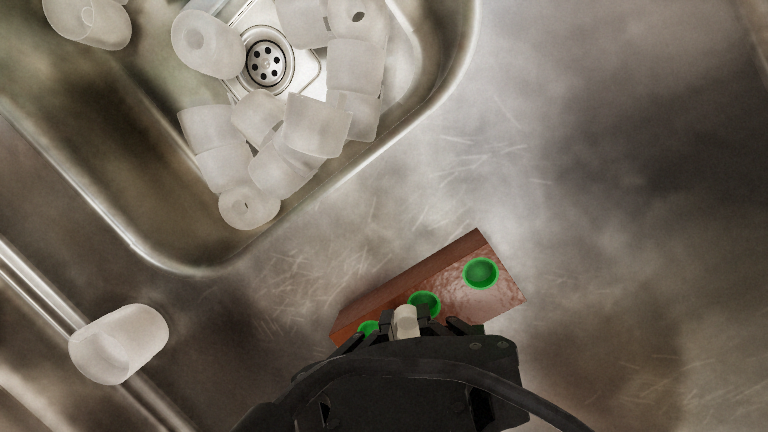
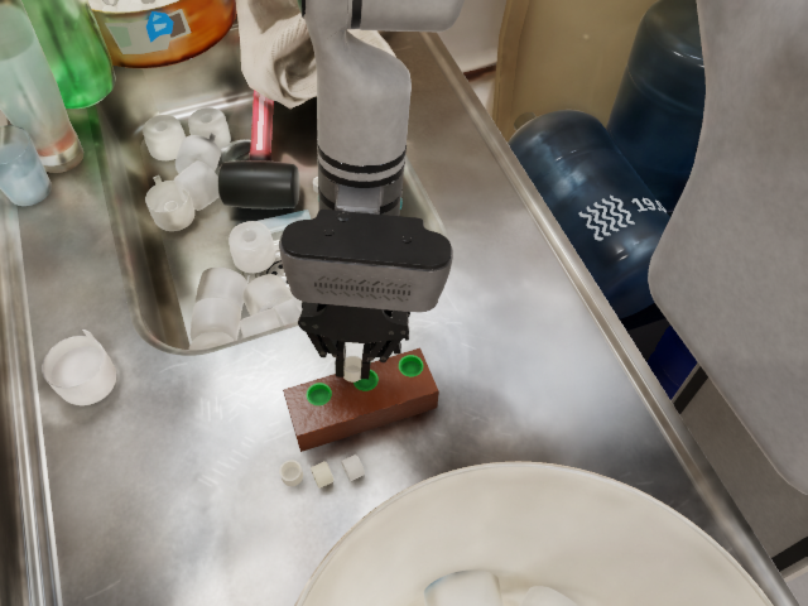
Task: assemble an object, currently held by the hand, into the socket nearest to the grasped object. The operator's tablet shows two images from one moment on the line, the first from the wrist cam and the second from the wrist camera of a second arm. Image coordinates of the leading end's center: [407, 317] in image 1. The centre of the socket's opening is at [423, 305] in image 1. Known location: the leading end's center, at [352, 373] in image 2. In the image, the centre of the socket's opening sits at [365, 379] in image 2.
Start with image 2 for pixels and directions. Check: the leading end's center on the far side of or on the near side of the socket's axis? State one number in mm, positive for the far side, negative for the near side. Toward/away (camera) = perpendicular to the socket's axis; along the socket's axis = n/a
+1.6

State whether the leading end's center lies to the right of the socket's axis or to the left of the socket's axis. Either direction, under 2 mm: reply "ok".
Left

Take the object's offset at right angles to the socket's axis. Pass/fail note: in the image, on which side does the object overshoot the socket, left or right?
Left

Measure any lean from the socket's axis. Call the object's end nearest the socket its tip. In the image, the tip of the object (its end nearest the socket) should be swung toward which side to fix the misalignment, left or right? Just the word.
right

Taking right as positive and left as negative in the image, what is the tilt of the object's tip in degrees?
-4°

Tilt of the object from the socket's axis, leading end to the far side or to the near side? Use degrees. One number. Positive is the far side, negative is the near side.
-6

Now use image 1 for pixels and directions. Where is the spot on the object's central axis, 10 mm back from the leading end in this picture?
[407, 325]

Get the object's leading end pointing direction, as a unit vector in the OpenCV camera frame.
[0.08, -0.12, 0.99]

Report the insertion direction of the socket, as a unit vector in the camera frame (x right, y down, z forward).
[0.11, -0.25, 0.96]

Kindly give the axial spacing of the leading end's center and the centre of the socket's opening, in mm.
10.4 mm

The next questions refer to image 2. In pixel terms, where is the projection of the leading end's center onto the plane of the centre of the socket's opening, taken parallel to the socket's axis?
[353, 379]

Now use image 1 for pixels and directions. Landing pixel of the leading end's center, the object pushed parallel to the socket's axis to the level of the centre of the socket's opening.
[407, 308]

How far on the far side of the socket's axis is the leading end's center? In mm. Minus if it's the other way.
+2.4

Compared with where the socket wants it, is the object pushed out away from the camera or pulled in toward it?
Pushed out
